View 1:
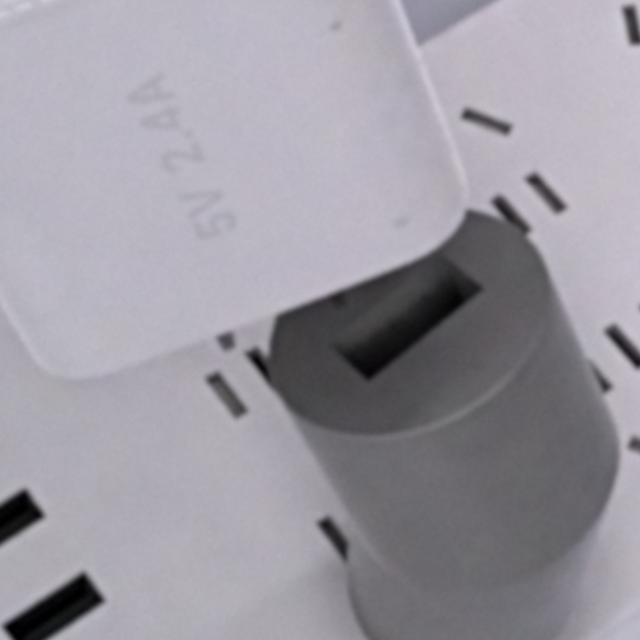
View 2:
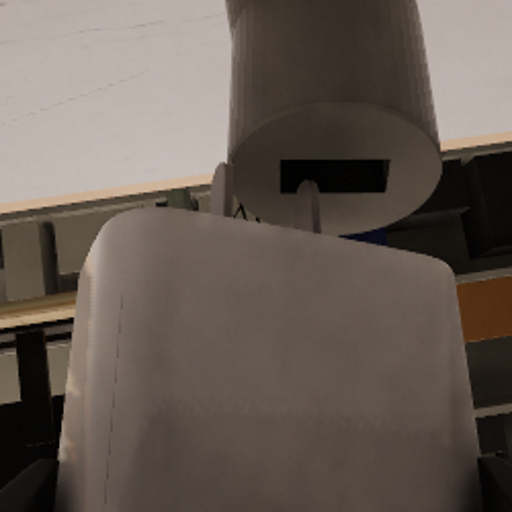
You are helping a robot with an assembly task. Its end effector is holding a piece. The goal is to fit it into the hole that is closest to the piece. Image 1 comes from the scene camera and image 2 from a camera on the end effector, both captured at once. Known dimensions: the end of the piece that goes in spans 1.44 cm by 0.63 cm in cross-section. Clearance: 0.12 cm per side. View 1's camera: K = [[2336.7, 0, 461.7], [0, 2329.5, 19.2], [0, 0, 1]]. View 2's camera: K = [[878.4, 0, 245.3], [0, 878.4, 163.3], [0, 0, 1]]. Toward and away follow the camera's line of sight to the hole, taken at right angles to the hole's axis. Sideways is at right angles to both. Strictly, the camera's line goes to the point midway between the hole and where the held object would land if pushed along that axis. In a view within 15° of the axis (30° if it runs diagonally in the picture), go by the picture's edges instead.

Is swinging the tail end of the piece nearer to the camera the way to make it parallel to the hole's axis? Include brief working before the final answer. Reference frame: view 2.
Leading end at (264, 174)
30 mm back along its center line: (266, 372)
If it were straight, that would be at (262, 365)
The difference has a component of 8.6 px further from the camera
At about 3.5 px/mm, that's 8.6 / 3.5 = 2.5 mm
Its tail end leans asin(2.5 / 30) = 5° that way, so its leading end points nearer to the camera
Answer: Yes
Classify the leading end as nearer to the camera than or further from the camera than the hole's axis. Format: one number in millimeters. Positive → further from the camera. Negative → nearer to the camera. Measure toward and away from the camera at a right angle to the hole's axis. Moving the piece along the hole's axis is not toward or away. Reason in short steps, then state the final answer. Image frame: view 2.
View 2: leading end at (264, 174), hole at (333, 176)
View 1: leading end at (285, 319), hole at (405, 316)
Let g be the gap along the axis, d the offset away from view 2's camera, and s the offset to the right in view 2
s ≈ -10.4 mm
In view 2 it looks -0.8 mm out along the axis: 0.79 g + 0.61 d + 0.03 s = -0.8
In view 1 it looks 5.8 mm out along the axis: 0.71 g - 0.67 d + 0.21 s = 5.8
Solving: g = 4.7 mm, d = -6.9 mm
Answer: -6.9
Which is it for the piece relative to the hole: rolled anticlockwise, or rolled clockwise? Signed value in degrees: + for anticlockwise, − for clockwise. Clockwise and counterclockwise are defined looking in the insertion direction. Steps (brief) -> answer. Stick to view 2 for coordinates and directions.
Across its leading end, its midline runs from (217, 165) to (309, 184)
Matched to the hole, that would run from (214, 175) to (313, 173)
So it's rolled about 23° clockwise
Answer: -23
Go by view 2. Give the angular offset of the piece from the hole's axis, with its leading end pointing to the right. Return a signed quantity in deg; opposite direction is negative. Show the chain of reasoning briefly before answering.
Leading end at (264, 174)
30 mm back along its center line: (266, 372)
If it were straight, that would be at (262, 365)
The difference has a component of 3.8 px to the right
At about 7.94 px/mm, that's 3.8 / 7.94 = 0.5 mm
Its tail end leans asin(0.5 / 30) = 1° that way, so its leading end points to the left
Answer: -1
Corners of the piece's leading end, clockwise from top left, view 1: (219, 325), (341, 279), (351, 313), (227, 360)
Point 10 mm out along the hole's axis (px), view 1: (375, 257)
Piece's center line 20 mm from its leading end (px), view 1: (227, 203)
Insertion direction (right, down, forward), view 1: [0.31, 0.72, 0.62]
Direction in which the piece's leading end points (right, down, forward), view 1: [0.25, 0.69, 0.68]
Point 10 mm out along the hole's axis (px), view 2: (336, 230)
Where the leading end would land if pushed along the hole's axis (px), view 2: (264, 150)
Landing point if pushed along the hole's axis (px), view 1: (299, 346)
